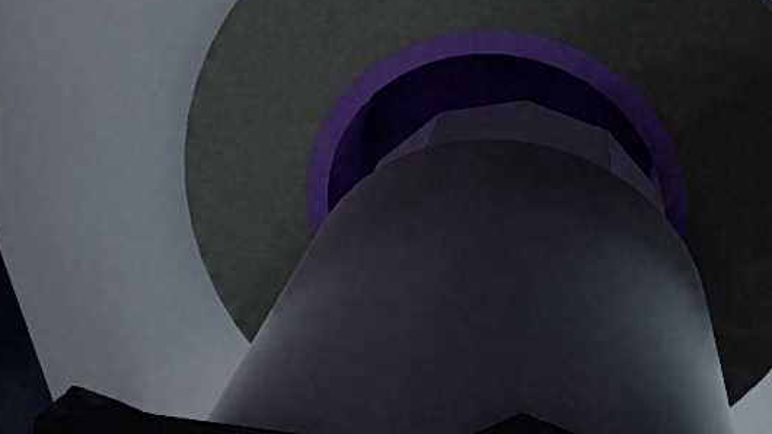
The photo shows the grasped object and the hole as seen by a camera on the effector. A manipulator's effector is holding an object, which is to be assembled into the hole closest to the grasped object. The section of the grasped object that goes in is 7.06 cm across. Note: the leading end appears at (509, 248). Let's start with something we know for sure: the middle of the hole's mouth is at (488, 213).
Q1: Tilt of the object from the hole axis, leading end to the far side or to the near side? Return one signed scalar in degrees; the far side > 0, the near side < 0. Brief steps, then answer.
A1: If it were straight, the object would be seen about 27° from end-on
It's seen about 28° from end-on
Its tail end leans 28 - 27 = 1° to the far side, so its leading end points to the near side
Final answer: -1

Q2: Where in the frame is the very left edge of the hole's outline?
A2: (328, 179)

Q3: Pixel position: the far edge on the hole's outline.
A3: (460, 351)

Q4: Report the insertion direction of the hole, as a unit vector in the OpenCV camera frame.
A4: [0.21, -0.38, 0.90]

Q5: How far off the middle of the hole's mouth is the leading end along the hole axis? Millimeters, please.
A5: 14.5 mm

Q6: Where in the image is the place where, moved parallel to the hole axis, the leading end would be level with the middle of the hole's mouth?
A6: (514, 218)

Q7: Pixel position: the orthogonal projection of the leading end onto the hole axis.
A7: (481, 243)

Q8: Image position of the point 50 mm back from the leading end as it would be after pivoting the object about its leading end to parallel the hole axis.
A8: (483, 392)
